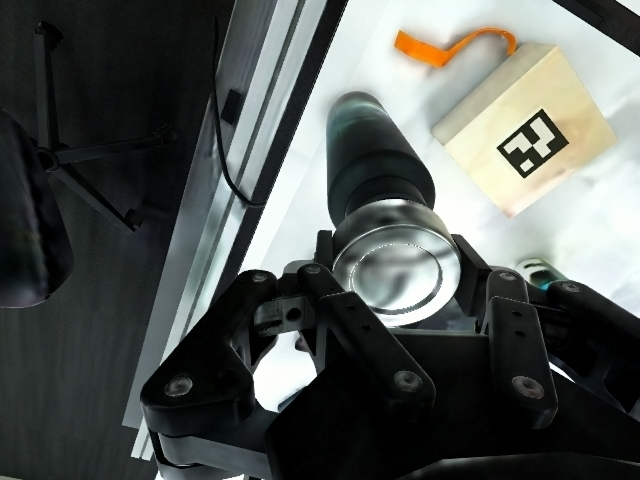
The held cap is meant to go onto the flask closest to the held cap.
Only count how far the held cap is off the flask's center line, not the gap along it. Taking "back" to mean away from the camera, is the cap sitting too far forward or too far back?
too far forward
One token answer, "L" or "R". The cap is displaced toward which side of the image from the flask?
L
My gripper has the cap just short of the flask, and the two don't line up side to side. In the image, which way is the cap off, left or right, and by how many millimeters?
Left, 4 mm
